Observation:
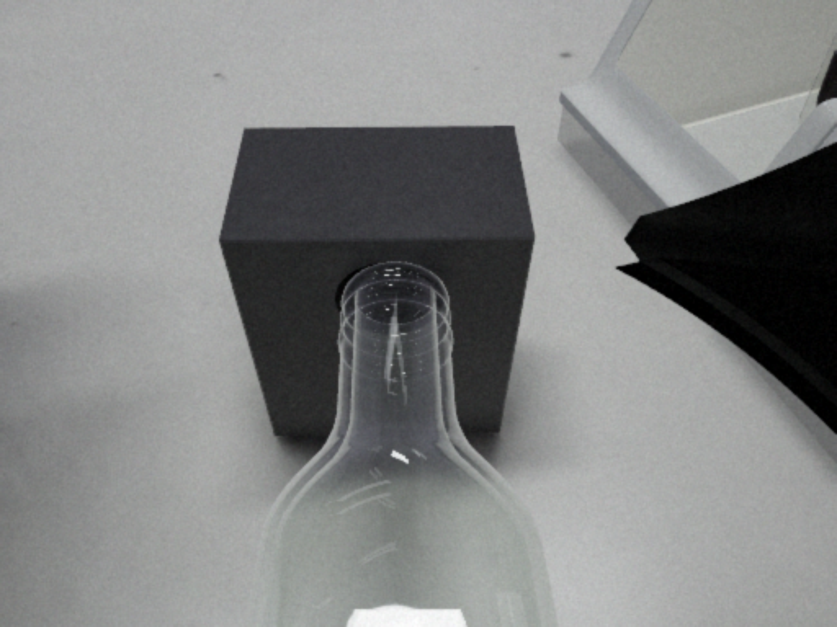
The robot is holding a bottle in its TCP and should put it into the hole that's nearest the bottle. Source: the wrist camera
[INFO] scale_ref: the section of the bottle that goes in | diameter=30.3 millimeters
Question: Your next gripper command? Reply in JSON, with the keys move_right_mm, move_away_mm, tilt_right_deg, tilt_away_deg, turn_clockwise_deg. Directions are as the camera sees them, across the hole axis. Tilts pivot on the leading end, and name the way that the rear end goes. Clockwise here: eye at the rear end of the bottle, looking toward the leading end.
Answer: {"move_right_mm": -1.7, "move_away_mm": 4.7, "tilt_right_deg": 0, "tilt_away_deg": 1, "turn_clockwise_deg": 0}
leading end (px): (395, 296)
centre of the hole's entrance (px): (389, 300)
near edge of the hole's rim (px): (389, 262)
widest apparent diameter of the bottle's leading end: 105 px
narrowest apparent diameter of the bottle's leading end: 71 px
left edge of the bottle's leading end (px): (342, 296)
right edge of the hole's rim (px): (443, 300)
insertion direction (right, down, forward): [-0.02, -0.76, 0.65]
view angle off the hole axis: 49 deg
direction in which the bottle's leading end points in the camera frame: [-0.03, -0.75, 0.66]
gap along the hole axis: 2.7 mm
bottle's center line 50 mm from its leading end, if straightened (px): (396, 455)
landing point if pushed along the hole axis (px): (395, 289)
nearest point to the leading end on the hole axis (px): (389, 307)
